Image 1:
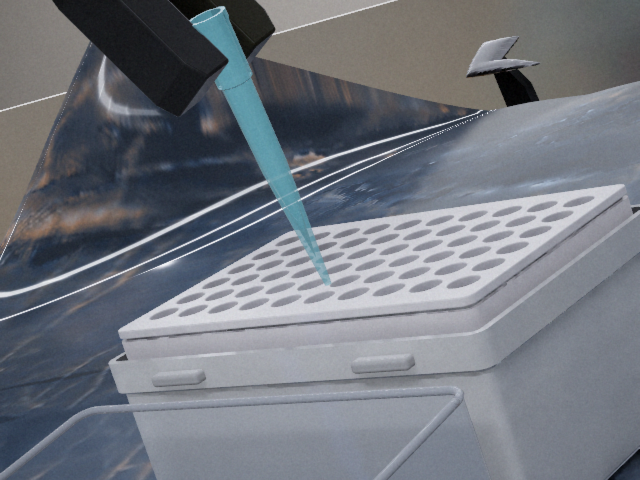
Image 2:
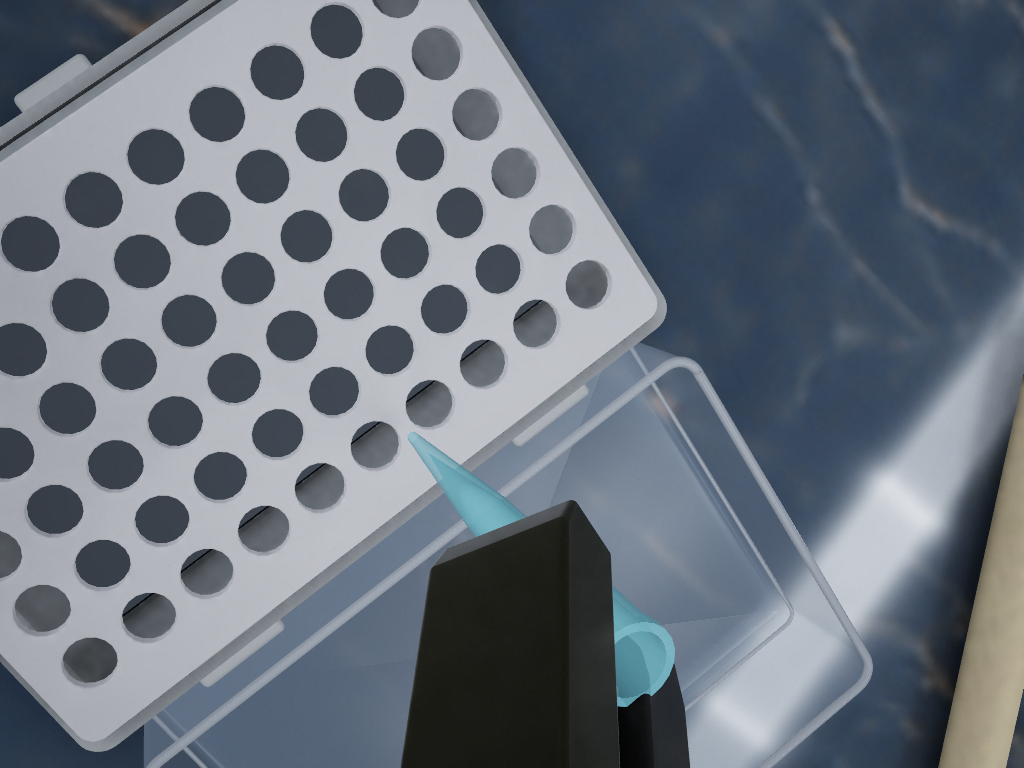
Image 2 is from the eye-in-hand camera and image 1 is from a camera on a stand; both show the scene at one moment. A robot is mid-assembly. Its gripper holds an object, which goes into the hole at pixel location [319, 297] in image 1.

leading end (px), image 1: [328, 284]
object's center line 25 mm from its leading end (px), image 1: [285, 190]
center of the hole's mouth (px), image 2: [376, 446]
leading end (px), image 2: [412, 436]
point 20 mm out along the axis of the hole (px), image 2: [400, 476]
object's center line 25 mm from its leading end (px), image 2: [472, 497]
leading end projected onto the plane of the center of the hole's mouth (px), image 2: [408, 432]
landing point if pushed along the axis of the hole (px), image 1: [332, 297]
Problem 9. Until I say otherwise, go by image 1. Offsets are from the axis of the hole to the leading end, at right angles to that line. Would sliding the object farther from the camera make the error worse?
No
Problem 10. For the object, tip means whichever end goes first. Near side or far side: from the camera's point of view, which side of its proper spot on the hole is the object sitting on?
Near side
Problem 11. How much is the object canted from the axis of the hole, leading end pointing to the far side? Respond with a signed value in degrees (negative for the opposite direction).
9
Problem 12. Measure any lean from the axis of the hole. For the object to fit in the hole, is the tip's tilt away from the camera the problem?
Yes
